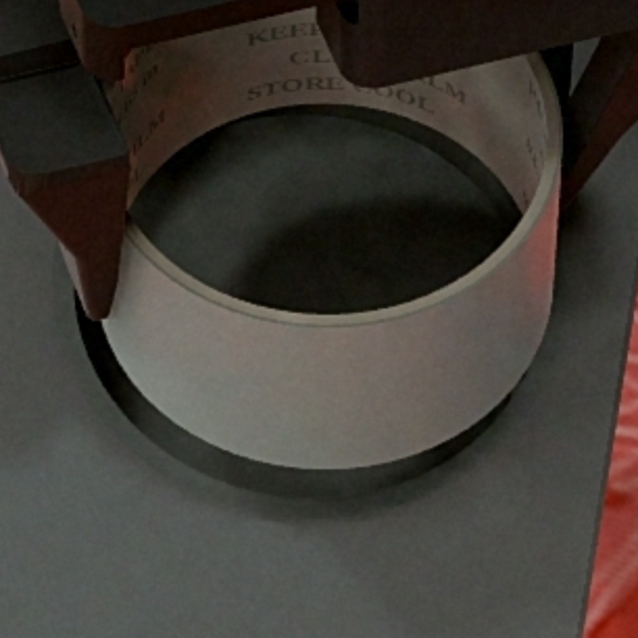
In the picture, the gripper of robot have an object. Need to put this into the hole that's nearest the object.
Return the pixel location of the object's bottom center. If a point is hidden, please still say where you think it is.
[324, 276]
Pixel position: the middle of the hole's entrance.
[309, 285]
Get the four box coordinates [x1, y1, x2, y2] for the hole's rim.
[73, 78, 543, 498]
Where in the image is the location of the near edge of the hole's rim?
[286, 497]
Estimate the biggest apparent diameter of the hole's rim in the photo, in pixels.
470 px
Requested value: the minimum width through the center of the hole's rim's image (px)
416 px
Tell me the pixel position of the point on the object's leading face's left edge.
[97, 259]
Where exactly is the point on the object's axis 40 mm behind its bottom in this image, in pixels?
[326, 148]
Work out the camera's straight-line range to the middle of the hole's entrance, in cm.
116.3 cm
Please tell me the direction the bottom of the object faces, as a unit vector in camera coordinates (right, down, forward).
[0.00, 0.55, 0.83]
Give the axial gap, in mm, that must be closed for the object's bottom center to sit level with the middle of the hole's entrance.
15.8 mm
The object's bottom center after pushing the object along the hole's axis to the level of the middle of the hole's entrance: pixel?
[320, 315]
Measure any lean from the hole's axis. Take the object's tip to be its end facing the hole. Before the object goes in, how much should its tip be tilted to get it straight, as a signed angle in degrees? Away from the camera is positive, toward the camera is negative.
+7.1°
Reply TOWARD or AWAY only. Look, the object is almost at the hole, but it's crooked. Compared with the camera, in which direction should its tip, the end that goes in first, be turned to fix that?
AWAY
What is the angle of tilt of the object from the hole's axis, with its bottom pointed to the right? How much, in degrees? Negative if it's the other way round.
2.9
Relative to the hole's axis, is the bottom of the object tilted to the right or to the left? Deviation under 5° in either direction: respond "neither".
neither
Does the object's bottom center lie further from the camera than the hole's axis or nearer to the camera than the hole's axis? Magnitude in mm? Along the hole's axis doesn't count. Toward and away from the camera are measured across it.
Nearer, 6.0 mm
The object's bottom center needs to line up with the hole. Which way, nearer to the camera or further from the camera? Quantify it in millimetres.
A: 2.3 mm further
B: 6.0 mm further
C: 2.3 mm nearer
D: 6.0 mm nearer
B
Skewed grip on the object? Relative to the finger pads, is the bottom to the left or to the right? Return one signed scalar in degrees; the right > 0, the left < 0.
2.5
